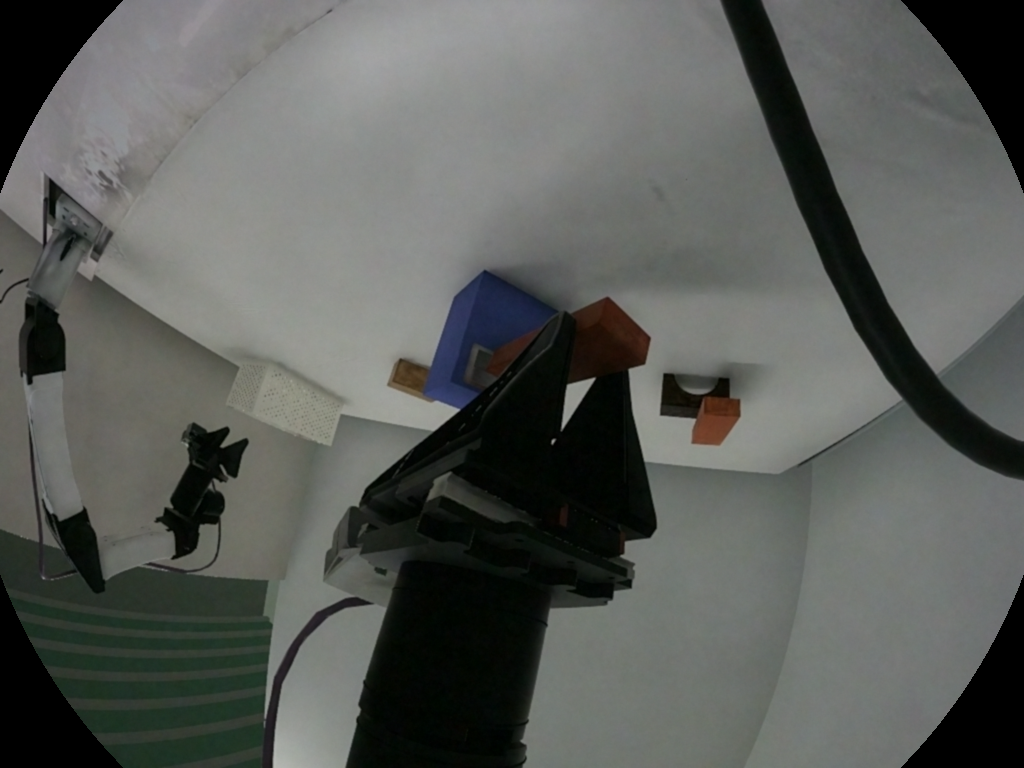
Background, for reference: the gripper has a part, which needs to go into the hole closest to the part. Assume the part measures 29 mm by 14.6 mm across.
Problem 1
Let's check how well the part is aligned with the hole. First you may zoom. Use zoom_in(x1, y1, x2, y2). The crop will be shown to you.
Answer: zoom_in(420, 240, 660, 480)
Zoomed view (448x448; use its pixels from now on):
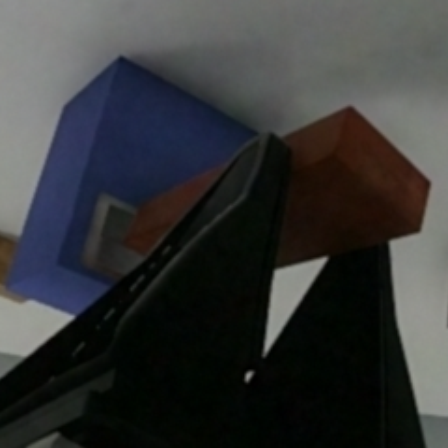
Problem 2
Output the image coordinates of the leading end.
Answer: (167, 248)
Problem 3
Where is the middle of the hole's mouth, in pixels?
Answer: (148, 252)
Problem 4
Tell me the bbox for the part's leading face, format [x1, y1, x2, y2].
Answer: [120, 203, 210, 292]
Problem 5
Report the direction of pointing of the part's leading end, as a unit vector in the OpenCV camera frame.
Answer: [-0.54, 0.17, 0.83]
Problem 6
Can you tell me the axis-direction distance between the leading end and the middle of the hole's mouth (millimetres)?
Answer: 5 mm
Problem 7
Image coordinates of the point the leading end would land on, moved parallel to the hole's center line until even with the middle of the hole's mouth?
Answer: (158, 251)
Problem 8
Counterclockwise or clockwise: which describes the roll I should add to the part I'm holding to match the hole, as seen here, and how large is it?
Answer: Counterclockwise, 10°.
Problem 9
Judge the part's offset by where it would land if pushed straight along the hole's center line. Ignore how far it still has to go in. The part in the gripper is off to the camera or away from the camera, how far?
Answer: Away from the camera, 4 mm.
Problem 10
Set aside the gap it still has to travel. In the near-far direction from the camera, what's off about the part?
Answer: It's too far from the camera.
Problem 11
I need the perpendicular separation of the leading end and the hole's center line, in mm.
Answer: 4 mm
